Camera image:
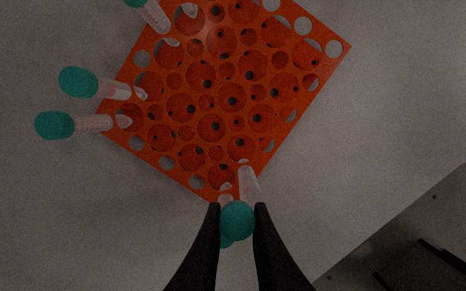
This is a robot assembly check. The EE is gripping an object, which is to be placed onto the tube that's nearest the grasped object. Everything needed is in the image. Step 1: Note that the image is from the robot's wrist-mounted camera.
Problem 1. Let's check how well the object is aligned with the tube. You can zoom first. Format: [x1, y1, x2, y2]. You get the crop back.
[190, 170, 290, 270]
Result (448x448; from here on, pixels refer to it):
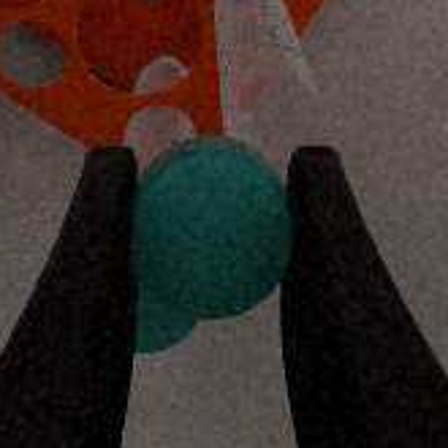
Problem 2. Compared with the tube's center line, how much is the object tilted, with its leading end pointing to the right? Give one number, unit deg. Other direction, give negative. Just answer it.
-2
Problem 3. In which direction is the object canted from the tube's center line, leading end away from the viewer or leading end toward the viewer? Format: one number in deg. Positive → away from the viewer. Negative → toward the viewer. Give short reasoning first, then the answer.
Leading end at (210, 216)
10 mm back along its center line: (211, 233)
If it were straight, that would be at (211, 257)
The difference has a component of 21.7 px toward the viewer
At about 7.61 px/mm, that's 21.7 / 7.61 = 2.9 mm
Its back end leans asin(2.9 / 10) = 17° that way, so its leading end points away from the viewer
Answer: 17
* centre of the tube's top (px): (274, 120)
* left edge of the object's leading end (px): (130, 225)
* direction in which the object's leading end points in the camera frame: [0.01, 0.14, 0.99]
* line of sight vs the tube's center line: 23°
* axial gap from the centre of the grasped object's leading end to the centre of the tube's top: 27.9 mm
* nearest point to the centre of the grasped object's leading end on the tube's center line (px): (291, 204)
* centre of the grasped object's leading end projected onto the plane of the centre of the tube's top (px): (208, 130)
